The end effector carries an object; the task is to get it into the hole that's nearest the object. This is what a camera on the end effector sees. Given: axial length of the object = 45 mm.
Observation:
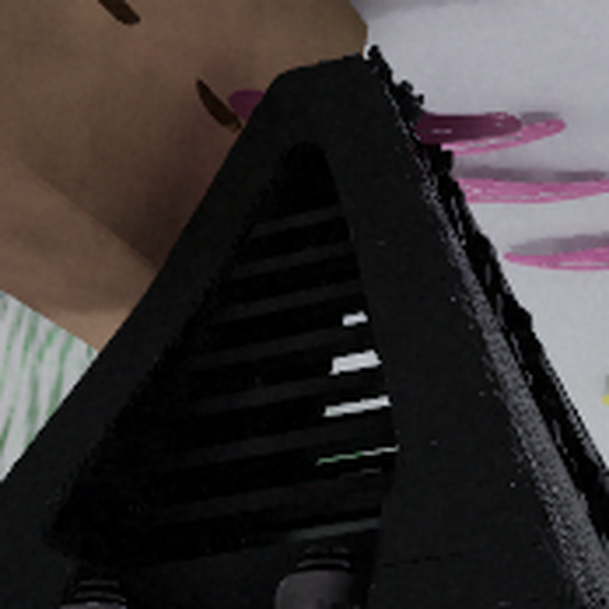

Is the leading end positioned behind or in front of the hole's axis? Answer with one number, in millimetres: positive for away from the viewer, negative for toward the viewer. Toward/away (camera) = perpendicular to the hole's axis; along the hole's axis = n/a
-2
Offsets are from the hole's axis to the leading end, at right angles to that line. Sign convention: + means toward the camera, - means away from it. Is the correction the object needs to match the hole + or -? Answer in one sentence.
The correction is -.
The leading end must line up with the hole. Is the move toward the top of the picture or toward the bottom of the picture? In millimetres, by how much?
0 mm
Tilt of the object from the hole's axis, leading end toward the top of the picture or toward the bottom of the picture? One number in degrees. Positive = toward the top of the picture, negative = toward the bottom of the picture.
7
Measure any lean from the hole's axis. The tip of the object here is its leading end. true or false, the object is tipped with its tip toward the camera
false
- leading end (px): (234, 111)
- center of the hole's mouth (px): (218, 110)
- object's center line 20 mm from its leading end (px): (350, 120)
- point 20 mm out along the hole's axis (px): (336, 99)
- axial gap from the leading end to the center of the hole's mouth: 4 mm
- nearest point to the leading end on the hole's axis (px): (240, 108)
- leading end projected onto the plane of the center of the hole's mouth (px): (211, 113)
